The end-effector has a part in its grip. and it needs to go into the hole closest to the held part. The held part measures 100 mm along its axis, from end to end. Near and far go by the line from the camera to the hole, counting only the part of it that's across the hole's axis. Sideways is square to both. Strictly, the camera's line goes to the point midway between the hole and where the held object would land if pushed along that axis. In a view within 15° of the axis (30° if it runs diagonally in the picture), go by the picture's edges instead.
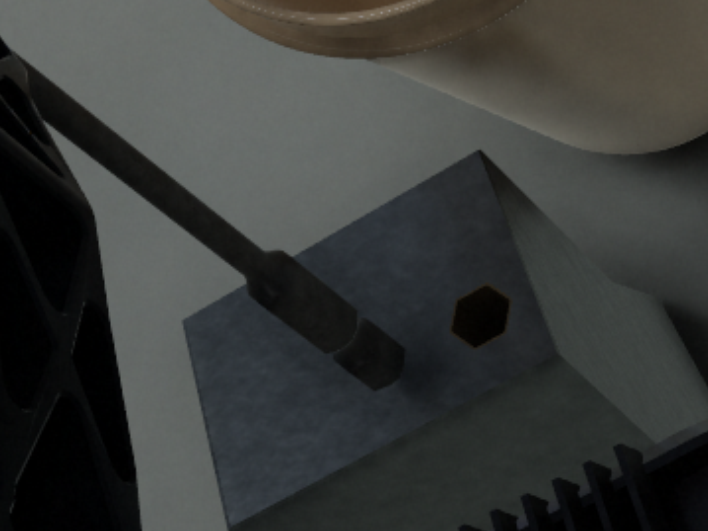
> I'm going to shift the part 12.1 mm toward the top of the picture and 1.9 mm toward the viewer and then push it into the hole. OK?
Yes. It's already straight, so go ahead.
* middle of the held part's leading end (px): [384, 366]
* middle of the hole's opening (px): [480, 315]
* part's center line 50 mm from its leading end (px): [145, 178]
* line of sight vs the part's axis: 38°
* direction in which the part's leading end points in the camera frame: [0.59, 0.53, 0.60]
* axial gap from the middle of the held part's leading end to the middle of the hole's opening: 5.3 mm
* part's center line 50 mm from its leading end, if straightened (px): [142, 166]
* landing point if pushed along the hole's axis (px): [406, 384]
